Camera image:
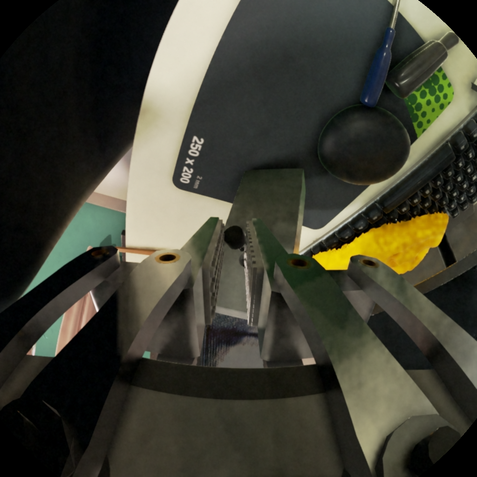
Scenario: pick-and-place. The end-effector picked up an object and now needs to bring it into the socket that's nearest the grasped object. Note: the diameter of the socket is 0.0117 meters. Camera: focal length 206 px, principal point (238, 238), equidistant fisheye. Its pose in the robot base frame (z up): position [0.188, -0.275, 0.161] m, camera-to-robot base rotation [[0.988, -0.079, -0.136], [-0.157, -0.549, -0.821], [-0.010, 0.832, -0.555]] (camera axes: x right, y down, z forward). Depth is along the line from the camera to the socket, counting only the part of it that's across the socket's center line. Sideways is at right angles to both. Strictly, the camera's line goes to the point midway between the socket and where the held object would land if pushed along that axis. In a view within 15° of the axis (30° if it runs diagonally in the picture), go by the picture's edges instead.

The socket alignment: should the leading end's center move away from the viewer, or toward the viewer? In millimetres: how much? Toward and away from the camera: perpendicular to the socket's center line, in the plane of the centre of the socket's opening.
Away, 4.8 mm

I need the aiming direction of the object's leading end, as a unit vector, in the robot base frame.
[0.17, -0.99, 0.01]

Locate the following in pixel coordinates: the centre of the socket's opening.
(247, 259)

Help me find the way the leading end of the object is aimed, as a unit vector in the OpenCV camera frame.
[0.32, 0.54, 0.78]

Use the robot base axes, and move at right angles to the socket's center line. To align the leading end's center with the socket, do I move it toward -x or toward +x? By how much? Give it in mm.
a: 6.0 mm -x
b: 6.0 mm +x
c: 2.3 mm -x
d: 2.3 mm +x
c

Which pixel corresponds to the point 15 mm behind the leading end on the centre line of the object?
(233, 234)

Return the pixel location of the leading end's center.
(242, 249)

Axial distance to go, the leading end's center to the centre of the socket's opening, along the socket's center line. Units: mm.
19.8 mm

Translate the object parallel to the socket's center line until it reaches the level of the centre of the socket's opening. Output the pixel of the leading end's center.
(251, 264)

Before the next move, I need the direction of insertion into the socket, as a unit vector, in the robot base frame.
[0.15, -0.99, 0.00]
